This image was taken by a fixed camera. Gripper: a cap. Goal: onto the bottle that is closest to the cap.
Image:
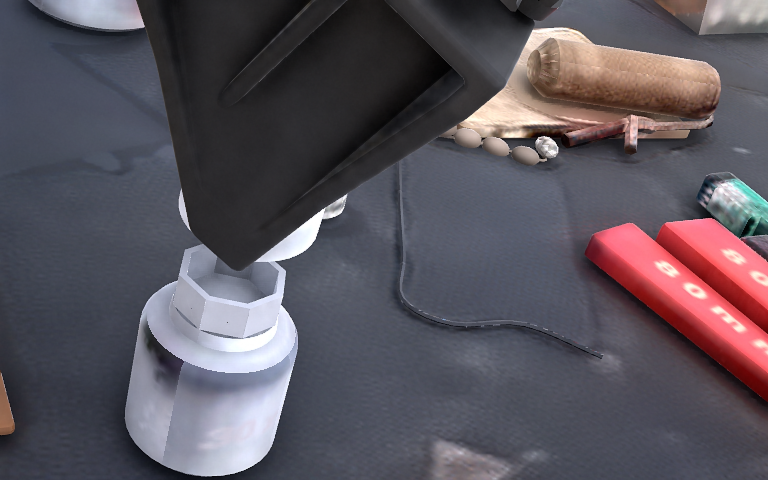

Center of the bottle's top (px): [233, 272]
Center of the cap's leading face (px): [247, 219]
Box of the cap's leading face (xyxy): [177, 174, 316, 267]
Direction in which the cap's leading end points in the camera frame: [-0.27, 0.73, 0.62]
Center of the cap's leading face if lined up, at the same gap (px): [245, 225]
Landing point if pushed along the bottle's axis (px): [236, 266]
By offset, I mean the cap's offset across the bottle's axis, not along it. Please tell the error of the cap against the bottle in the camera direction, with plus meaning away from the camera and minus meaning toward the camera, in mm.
+2.2 mm
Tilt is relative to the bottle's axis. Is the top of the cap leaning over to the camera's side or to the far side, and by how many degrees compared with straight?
To the camera's side, 6 degrees.
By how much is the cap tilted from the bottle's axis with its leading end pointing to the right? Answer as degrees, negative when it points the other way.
-1
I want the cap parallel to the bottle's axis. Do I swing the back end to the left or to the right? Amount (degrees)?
Left, 1 degree
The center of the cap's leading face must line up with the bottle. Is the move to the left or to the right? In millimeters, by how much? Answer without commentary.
Left, 0.3 mm
